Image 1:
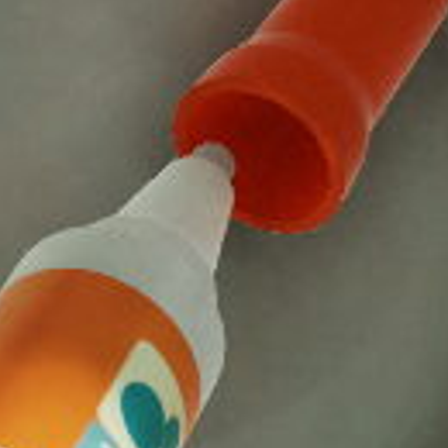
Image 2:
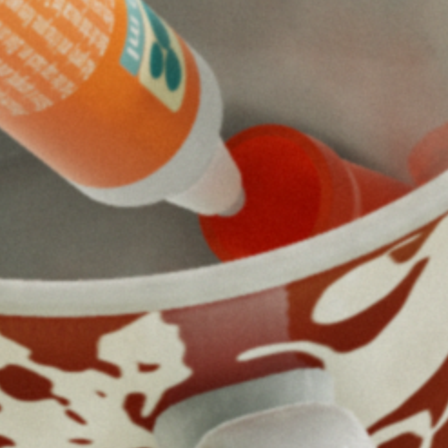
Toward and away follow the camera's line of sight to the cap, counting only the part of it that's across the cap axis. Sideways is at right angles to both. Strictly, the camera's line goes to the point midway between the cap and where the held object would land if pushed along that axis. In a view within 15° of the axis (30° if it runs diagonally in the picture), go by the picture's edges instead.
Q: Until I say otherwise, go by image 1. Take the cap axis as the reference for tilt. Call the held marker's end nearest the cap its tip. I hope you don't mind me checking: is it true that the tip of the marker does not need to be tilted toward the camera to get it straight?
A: No
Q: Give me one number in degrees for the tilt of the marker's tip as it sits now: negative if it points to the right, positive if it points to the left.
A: +3°
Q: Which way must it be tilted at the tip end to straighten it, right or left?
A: right
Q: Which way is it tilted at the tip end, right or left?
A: left
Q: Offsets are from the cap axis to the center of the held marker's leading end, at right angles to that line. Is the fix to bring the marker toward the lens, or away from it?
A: Toward the lens, 1.7 mm.
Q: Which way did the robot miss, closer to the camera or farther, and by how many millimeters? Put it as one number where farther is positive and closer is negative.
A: +1.7 mm
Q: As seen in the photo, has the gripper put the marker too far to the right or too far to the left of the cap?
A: It has put it too far to the left.
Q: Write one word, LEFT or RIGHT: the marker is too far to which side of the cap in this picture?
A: LEFT
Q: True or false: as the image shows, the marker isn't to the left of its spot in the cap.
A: False
